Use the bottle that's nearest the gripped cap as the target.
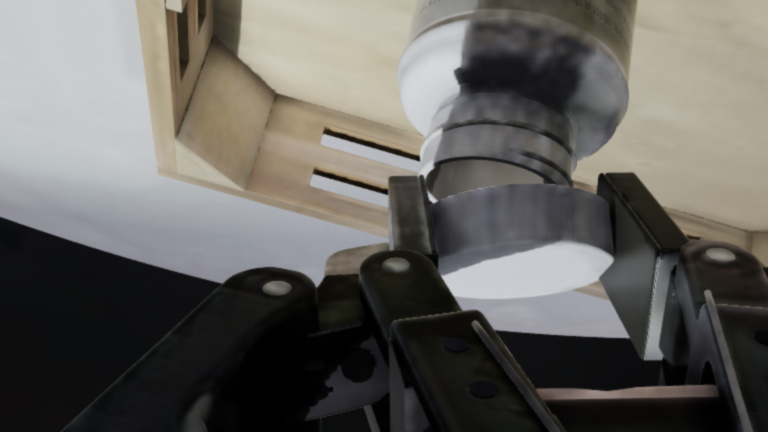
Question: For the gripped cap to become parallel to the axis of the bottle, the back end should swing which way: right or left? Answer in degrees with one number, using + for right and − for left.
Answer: -13

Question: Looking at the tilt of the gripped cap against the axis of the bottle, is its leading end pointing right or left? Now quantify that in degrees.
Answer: 13° left

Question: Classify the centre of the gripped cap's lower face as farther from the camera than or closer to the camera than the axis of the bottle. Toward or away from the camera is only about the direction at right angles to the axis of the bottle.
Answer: Closer

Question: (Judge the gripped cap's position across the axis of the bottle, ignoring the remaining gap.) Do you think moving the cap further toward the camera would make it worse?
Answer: Yes

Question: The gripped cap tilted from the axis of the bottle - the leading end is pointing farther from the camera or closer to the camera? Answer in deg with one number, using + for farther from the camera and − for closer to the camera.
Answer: -4

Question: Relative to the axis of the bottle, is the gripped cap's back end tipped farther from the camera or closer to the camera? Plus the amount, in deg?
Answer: 4° farther
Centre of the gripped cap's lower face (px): (510, 220)
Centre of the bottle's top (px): (491, 193)
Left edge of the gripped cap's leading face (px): (412, 225)
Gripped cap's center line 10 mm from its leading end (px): (514, 267)
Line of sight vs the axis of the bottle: 64°
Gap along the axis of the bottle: 14.1 mm
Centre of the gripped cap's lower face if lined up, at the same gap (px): (481, 249)
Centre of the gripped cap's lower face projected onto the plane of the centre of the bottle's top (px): (520, 161)
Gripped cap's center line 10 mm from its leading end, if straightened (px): (503, 265)
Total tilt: 14°
